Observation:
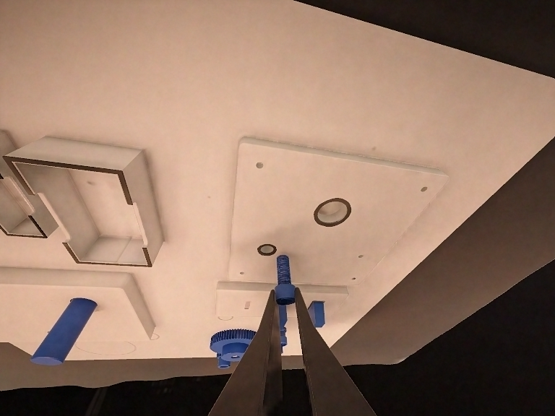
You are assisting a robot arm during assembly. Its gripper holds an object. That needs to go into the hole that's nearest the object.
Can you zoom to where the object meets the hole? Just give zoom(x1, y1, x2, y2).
zoom(240, 230, 340, 330)
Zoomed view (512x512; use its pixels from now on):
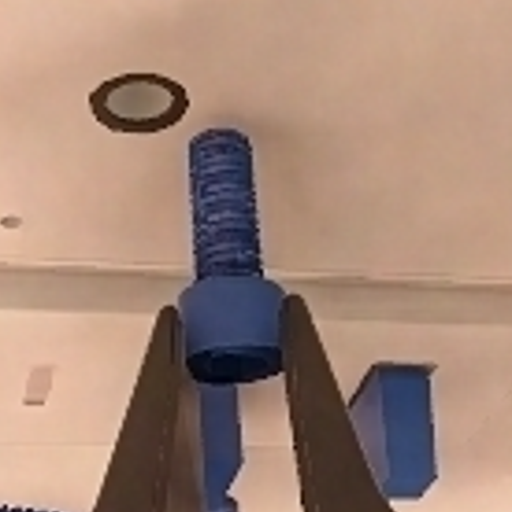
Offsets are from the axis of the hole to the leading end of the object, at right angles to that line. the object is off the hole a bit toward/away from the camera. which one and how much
away, 5.9 mm
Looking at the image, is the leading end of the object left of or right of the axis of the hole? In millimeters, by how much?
Right, 10.0 mm
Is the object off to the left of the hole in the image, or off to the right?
It's off to the right.
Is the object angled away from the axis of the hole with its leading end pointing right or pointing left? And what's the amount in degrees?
Right, 1°
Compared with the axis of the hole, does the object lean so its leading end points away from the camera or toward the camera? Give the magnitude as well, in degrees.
Toward, 6°
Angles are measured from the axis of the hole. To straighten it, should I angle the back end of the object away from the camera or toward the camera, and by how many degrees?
Toward the camera, 6 degrees
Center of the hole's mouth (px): (139, 104)
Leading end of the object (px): (219, 144)
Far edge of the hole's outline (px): (141, 125)
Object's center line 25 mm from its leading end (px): (235, 337)
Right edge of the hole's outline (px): (173, 101)
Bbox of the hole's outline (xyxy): [105, 82, 173, 125]
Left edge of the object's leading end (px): (187, 146)
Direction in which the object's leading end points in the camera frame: [-0.05, -0.73, 0.69]
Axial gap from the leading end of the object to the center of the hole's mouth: 3.0 mm
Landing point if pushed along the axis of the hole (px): (217, 125)
